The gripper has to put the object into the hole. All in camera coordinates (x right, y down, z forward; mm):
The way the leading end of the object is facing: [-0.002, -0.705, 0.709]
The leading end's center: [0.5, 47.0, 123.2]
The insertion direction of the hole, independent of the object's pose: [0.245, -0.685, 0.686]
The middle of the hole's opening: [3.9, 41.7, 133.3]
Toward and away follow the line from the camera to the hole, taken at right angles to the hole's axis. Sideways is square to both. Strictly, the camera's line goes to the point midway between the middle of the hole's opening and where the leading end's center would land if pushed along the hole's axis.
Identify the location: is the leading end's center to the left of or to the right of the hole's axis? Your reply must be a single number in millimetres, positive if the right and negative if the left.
-0.9

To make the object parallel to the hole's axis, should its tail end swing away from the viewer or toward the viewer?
away

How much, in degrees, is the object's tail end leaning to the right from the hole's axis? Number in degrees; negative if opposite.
14

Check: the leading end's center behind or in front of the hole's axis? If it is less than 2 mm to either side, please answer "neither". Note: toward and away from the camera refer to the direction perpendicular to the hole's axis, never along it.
in front
